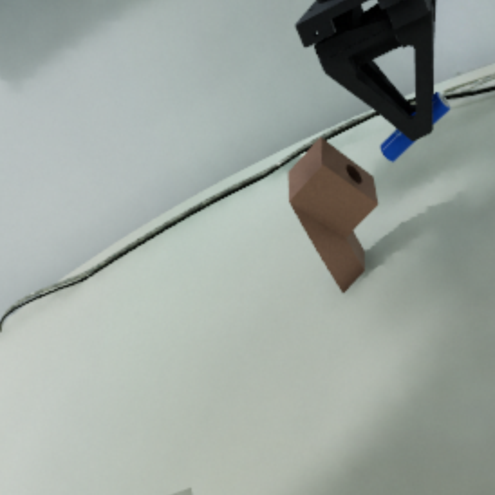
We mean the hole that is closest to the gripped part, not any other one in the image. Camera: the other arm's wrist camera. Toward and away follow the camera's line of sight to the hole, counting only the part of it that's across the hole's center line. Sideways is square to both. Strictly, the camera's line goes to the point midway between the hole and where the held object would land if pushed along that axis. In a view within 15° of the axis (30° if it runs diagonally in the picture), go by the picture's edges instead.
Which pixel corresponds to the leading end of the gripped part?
(386, 154)
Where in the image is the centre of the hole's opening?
(354, 174)
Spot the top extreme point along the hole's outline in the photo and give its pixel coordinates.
(346, 165)
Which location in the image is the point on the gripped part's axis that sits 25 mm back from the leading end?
(414, 126)
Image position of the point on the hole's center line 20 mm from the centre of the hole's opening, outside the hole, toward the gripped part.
(375, 152)
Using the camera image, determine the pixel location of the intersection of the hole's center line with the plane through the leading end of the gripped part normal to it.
(381, 146)
